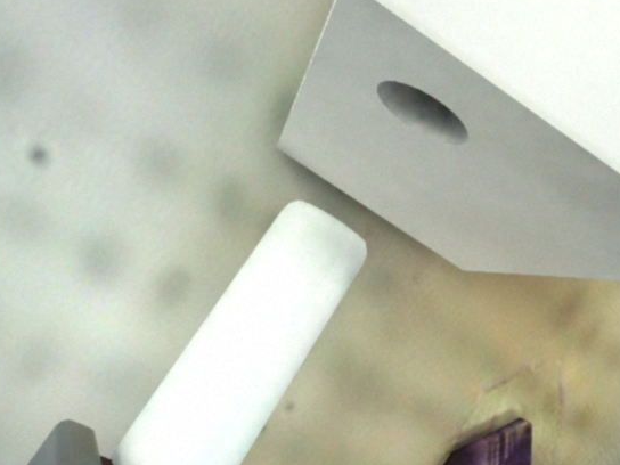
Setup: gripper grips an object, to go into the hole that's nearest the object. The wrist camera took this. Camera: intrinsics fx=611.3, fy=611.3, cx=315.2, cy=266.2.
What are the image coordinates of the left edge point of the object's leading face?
(292,195)

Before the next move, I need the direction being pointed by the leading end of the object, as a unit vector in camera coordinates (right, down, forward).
[0.54, -0.84, 0.06]

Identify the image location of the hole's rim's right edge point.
(466,141)

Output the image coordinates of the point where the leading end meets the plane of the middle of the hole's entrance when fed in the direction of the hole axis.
(413,91)

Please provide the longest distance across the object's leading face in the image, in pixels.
95

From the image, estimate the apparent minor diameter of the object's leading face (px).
13

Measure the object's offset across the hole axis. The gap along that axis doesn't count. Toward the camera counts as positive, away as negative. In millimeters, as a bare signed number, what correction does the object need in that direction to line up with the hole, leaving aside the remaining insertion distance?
-4.5

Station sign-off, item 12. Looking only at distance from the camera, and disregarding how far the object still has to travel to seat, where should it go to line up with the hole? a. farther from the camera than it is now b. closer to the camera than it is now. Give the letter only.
a

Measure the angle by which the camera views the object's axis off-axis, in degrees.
82

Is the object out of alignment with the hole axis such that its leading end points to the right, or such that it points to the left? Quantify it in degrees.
1° right

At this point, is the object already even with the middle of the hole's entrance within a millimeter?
no

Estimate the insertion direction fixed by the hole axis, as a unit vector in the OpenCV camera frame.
[0.53, -0.85, 0.06]

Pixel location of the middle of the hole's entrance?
(421,114)

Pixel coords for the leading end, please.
(332,220)

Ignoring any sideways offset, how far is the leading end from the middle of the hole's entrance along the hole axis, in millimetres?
16.4 mm

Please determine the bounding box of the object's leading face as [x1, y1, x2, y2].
[292, 194, 372, 246]

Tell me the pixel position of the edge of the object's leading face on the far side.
(329,226)

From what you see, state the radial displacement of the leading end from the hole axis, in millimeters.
4.9
